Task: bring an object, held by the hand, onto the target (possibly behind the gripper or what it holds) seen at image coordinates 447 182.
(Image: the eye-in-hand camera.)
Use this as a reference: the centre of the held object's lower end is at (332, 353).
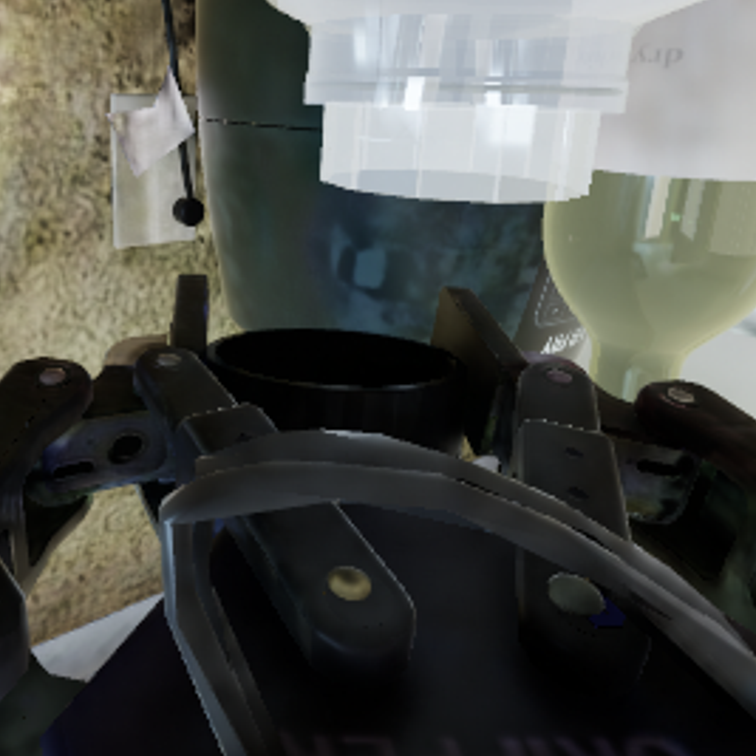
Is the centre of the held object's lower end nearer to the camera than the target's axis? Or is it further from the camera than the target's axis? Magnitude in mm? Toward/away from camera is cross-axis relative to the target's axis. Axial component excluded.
Unclear from this view: somewhere between 8.0 mm nearer and 10.0 mm further. I'd look again from closer, or from another side.
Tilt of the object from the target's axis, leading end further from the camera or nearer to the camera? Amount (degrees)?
further, 7°
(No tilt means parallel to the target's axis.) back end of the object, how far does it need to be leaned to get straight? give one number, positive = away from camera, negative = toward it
+7°
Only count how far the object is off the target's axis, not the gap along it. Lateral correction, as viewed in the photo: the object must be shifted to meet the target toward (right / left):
Right
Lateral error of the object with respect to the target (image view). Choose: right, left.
Left
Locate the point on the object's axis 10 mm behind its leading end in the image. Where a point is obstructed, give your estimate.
(330, 399)
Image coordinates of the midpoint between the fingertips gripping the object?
(319, 308)
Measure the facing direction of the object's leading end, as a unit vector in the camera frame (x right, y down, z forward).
[0.03, -0.99, -0.13]
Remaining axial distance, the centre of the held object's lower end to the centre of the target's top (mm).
37.5 mm
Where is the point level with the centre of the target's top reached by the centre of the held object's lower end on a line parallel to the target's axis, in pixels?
(344, 177)
